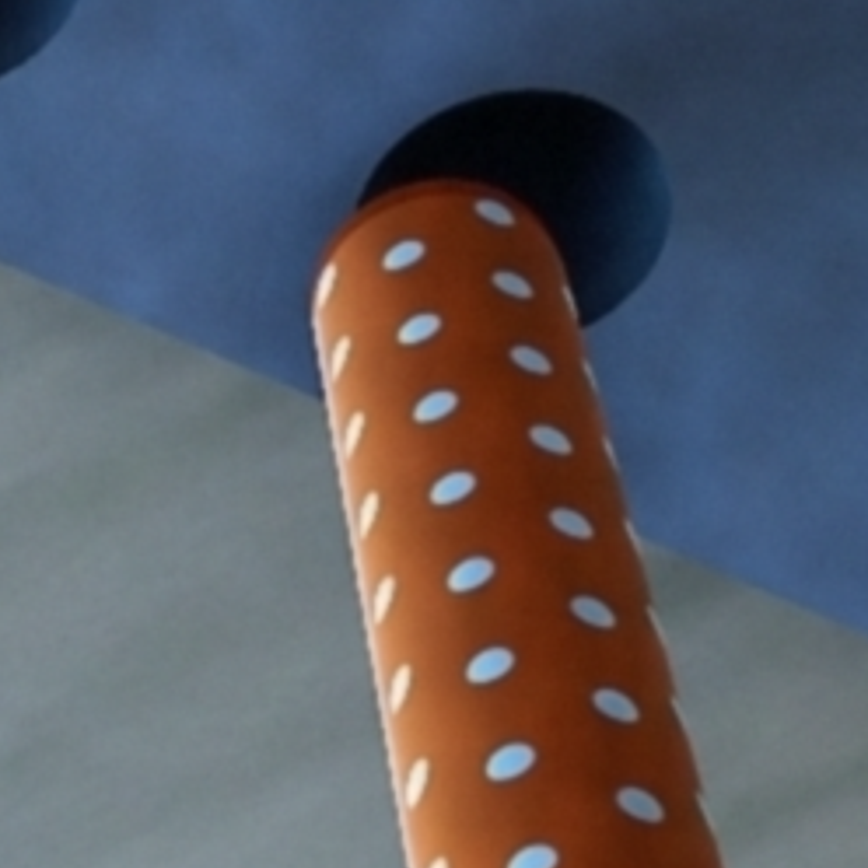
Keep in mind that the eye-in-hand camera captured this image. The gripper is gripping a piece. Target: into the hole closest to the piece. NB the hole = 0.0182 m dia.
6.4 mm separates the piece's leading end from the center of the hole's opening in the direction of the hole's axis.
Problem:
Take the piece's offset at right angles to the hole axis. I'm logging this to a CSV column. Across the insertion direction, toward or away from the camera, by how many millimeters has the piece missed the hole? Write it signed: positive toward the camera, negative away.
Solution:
2

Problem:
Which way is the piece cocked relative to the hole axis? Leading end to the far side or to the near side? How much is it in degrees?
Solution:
6 degrees to the far side

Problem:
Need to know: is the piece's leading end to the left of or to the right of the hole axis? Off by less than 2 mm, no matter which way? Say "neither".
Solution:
Left

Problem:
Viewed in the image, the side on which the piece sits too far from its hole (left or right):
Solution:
Left

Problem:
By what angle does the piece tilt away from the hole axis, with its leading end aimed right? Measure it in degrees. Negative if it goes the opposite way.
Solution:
-1
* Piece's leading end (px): x=435, y=284
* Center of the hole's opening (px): x=512, y=223
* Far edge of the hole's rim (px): x=535, y=346
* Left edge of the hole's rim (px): x=354, y=258
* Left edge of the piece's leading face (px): x=313, y=313
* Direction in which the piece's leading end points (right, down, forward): [-0.01, -0.65, 0.76]
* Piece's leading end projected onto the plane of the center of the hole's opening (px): x=422, y=216
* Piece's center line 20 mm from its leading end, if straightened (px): x=477, y=514
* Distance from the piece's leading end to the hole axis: 0.5 cm
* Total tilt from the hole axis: 7 degrees
